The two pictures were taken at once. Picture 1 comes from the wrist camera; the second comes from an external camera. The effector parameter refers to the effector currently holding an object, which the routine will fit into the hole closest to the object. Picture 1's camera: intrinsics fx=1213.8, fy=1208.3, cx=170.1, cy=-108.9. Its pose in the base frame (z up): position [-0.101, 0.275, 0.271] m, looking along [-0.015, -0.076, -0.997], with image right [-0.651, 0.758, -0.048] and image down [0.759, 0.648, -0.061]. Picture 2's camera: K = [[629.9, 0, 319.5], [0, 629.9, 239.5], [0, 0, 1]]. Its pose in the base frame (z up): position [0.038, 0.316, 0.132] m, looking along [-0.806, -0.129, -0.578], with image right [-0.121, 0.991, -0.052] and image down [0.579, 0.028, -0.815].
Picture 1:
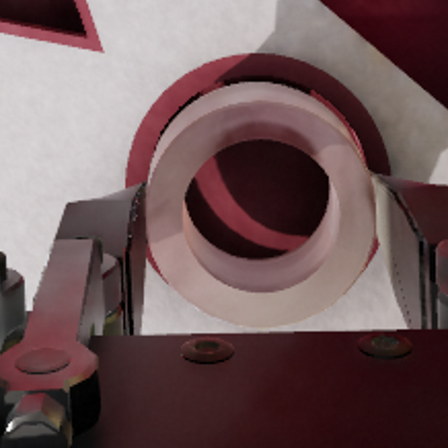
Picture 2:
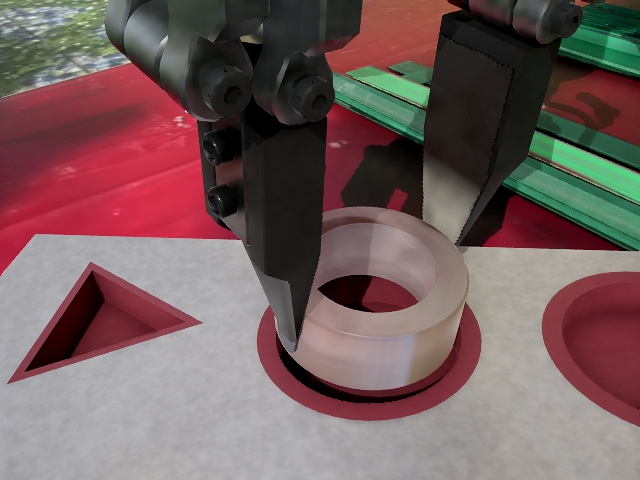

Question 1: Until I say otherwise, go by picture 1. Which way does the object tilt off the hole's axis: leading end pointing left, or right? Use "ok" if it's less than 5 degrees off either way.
ok

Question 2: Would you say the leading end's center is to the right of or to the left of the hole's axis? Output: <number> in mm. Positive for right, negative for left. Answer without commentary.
0

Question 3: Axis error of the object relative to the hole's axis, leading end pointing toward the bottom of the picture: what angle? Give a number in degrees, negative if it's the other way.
-7.1

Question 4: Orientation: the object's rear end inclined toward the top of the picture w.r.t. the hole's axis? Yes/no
No

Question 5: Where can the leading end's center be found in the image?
(256, 188)

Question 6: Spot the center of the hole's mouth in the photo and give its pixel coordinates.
(257, 186)

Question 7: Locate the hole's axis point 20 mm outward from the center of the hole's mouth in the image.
(260, 206)

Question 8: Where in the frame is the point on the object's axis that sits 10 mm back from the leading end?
(259, 204)

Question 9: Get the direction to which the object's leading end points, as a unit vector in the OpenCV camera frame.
[0.02, -0.06, 1.00]

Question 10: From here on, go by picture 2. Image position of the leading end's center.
(365, 316)

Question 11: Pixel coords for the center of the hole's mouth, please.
(367, 330)

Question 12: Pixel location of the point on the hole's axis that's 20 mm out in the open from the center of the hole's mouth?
(366, 263)

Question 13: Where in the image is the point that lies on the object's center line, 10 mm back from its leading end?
(368, 286)

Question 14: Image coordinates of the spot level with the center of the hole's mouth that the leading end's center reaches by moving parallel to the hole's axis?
(365, 330)

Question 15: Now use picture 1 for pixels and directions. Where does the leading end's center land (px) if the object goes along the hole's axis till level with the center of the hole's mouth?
(256, 184)

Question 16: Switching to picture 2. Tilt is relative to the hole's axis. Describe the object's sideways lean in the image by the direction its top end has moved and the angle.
Right, 5.4°

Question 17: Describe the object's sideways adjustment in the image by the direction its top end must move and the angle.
Left, 5.4°
